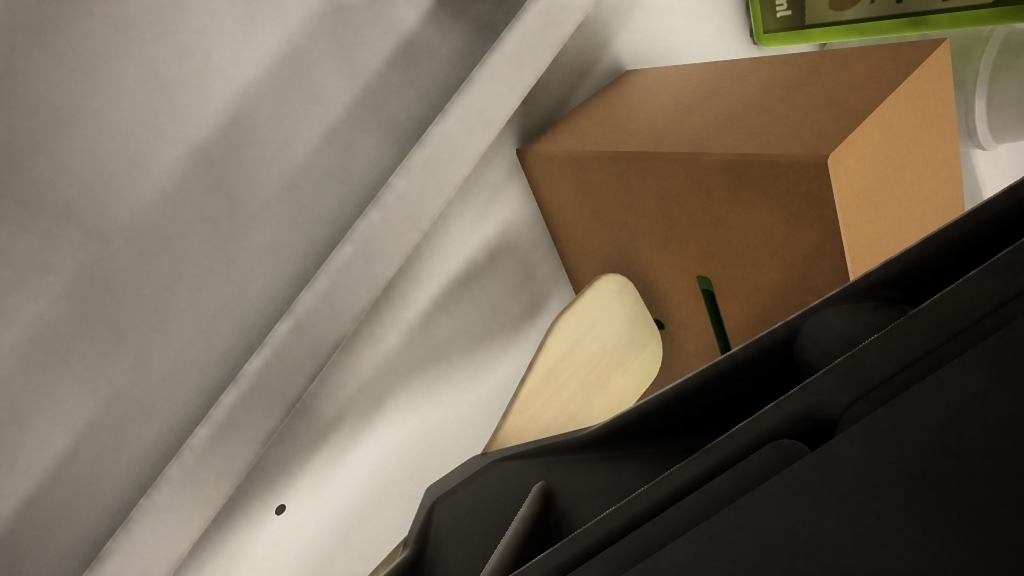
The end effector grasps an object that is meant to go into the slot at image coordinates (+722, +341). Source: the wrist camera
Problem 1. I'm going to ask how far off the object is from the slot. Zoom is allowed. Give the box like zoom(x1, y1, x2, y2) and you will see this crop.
zoom(420, 100, 800, 480)
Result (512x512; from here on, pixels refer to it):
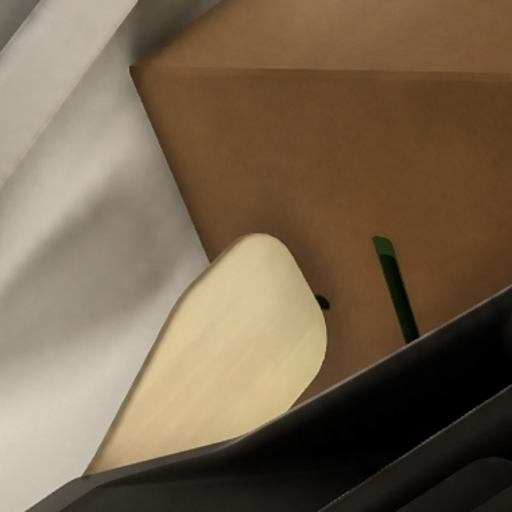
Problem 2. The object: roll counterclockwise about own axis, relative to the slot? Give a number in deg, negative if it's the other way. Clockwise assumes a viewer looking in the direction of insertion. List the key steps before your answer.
Across its leading end, its midline runs from (276, 231) to (328, 326)
Matched to the slot, that would run from (285, 232) to (319, 325)
So it's rolled about 11° counterclockwise
Final answer: 11
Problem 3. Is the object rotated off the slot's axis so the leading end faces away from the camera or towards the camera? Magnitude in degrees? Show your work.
Leading end at (302, 280)
30 mm back along its center line: (196, 397)
If it were straight, that would be at (184, 393)
The difference has a component of 5.8 px towards the camera
At about 2.53 px/mm, that's 5.8 / 2.53 = 2.3 mm
Its back end leans asin(2.3 / 30) = 4° that way, so its leading end points away from the camera
Final answer: 4° away
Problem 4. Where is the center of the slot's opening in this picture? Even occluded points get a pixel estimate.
(408, 325)
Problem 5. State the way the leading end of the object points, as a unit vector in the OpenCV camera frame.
[0.64, -0.58, 0.51]
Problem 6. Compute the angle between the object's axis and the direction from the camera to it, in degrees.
53
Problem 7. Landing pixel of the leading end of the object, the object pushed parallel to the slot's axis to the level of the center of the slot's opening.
(324, 259)
